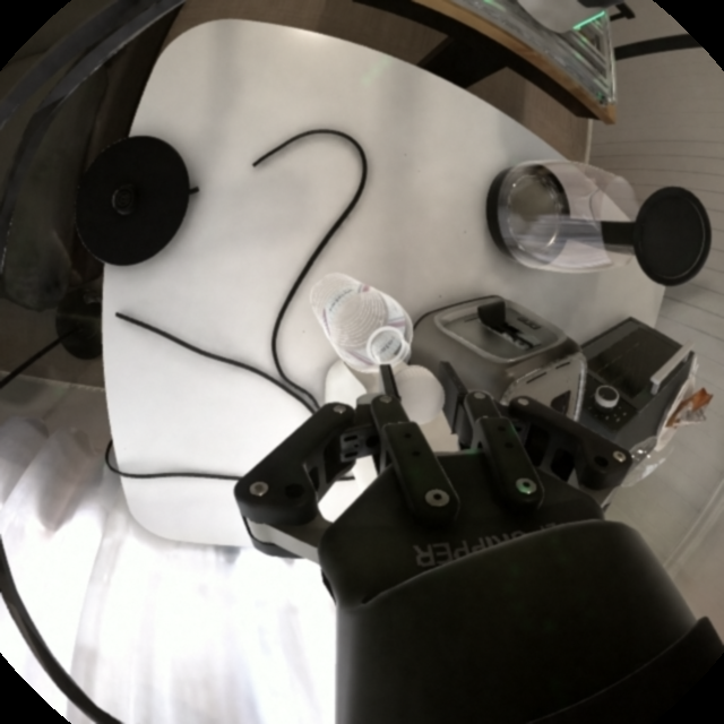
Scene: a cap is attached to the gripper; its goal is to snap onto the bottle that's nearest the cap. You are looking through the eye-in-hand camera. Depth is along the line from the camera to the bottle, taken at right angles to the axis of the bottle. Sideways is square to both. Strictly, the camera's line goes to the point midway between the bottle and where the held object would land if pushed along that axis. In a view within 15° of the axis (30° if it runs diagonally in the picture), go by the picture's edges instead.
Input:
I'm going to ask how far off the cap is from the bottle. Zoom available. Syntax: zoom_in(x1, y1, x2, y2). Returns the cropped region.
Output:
zoom_in(310, 310, 450, 450)
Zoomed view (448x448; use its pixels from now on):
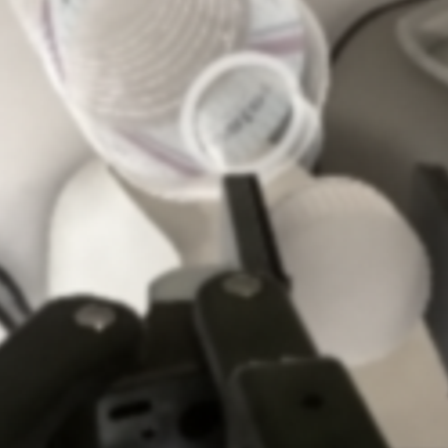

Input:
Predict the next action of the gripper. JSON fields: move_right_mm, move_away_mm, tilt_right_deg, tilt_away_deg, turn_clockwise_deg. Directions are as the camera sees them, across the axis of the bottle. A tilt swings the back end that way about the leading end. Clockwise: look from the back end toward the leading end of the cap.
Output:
{"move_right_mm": 7.0, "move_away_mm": -0.6, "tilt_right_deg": 4, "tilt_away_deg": 17, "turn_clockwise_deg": 0}
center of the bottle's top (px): (272, 143)
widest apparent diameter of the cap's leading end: 159 px
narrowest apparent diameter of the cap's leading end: 147 px
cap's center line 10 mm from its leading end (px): (340, 273)
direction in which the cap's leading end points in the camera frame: [-0.04, -0.23, 0.97]
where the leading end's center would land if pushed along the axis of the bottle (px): (250, 170)
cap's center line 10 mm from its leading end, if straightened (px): (353, 282)
